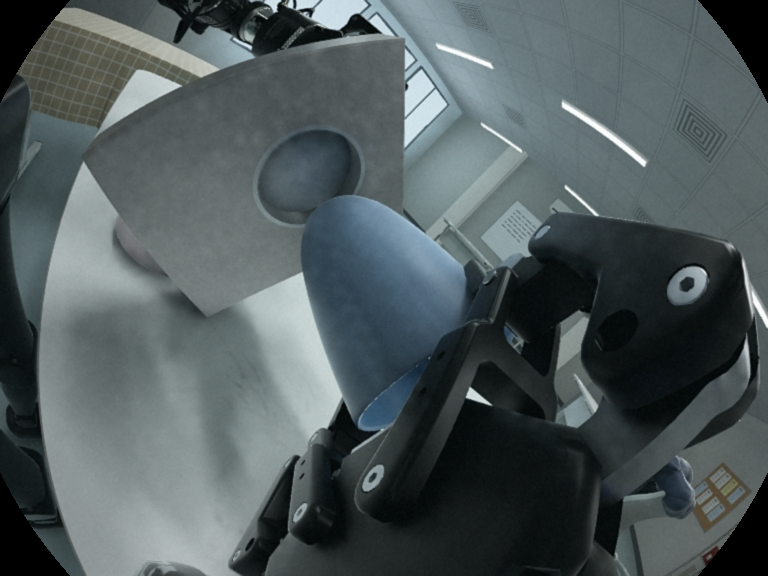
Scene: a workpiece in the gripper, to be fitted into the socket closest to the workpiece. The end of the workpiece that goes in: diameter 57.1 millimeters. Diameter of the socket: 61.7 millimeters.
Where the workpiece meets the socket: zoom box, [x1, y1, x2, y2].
[190, 20, 520, 350]
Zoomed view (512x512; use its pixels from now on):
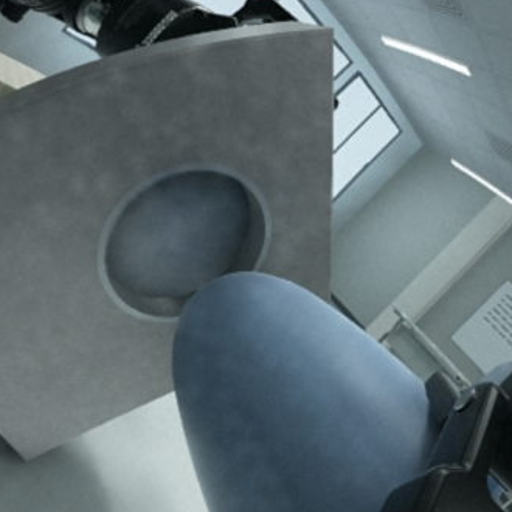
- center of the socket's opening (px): (188, 249)
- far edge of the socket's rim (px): (221, 300)
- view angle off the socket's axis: 35°
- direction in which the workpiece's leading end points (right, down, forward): [-0.46, -0.68, 0.57]
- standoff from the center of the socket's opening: 13.6 mm
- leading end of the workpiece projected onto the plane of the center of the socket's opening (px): (220, 304)
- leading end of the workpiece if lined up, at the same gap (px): (200, 267)
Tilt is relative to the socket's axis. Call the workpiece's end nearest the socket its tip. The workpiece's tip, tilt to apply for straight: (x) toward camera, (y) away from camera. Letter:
x
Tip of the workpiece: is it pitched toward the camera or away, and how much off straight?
Away, 5°
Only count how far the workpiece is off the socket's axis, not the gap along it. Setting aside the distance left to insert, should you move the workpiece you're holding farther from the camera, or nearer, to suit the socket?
Nearer
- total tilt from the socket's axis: 5°
